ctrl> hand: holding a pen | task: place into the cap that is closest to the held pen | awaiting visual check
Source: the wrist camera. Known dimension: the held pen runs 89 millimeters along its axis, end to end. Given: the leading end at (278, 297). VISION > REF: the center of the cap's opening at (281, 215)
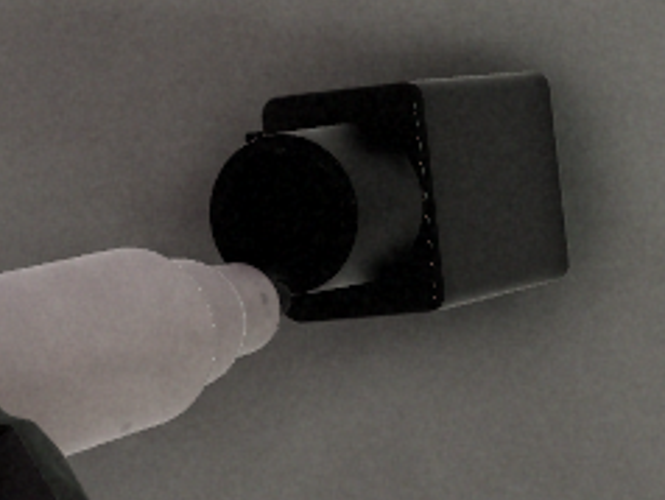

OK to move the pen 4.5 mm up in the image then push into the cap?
Yes. It's already straight, so go ahead.

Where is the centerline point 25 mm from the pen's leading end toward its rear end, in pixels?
(72, 353)

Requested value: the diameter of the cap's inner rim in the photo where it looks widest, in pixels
132 px

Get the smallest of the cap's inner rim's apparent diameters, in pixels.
119 px

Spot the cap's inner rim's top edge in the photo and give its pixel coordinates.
(268, 150)

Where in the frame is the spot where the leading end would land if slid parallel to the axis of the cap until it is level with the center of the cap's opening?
(299, 292)

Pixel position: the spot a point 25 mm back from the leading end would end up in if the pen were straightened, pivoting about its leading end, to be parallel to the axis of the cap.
(70, 343)
